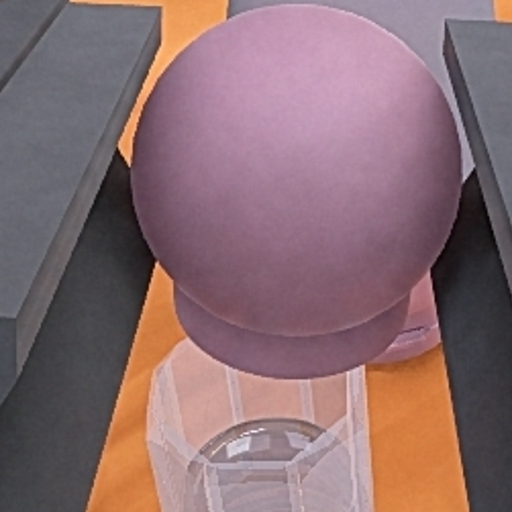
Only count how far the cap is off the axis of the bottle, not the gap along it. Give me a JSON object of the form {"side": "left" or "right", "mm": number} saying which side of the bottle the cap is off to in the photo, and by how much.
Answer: {"side": "right", "mm": 3.8}
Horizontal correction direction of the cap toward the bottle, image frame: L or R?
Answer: L
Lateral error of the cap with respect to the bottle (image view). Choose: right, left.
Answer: Right
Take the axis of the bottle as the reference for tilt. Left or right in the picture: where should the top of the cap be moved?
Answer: Left
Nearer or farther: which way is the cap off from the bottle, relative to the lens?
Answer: Farther
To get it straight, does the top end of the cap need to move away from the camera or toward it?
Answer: Toward
